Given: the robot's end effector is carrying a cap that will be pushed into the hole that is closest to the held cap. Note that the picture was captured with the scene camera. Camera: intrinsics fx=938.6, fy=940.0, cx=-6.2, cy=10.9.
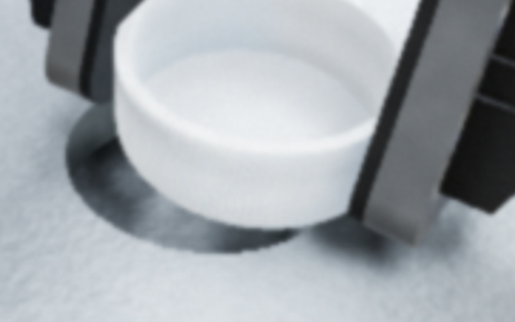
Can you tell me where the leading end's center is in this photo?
(249, 135)

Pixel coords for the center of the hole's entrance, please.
(200, 153)

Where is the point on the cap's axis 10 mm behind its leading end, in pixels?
(257, 71)

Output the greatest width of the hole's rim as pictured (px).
279 px

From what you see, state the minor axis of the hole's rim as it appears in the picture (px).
176 px

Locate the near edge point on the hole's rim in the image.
(191, 251)

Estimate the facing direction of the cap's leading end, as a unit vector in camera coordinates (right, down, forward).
[0.07, 0.80, 0.59]

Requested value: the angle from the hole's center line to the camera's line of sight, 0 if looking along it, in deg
50°

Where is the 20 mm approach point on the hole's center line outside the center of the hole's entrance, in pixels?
(207, 14)

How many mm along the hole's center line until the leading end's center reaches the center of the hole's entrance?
3.3 mm

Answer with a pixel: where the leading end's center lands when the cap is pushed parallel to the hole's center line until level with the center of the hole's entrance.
(247, 157)

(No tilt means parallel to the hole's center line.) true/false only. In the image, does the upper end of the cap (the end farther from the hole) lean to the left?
false

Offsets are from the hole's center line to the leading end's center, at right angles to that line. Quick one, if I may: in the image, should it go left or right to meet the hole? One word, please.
left

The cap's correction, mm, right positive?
-5.6 mm

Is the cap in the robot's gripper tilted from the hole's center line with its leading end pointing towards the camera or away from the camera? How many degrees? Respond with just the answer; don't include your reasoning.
away, 5°

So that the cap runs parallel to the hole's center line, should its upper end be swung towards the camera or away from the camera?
away
